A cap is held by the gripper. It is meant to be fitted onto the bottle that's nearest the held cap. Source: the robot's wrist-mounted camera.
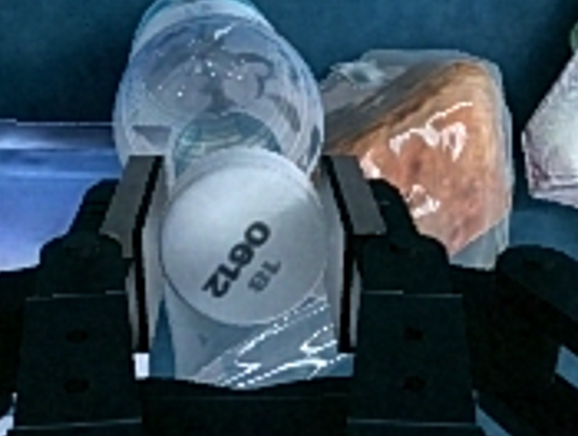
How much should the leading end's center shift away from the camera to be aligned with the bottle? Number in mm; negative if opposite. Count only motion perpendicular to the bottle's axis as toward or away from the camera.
0.2
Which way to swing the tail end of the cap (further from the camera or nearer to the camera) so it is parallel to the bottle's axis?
Further
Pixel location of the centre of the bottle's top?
x=232, y=182
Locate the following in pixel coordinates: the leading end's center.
x=242, y=221
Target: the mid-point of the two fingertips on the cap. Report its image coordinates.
x=243, y=215
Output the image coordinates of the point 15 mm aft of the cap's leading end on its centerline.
x=243, y=247
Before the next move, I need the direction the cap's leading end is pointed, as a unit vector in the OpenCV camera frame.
[-0.03, -0.16, 0.99]
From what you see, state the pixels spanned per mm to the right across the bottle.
4.5
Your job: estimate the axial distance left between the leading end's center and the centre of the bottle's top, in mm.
23.1 mm
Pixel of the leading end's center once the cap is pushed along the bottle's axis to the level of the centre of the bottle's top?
x=232, y=181
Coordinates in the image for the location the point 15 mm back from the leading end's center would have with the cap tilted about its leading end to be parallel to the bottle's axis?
x=251, y=254
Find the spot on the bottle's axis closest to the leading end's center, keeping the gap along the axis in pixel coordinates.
x=242, y=223
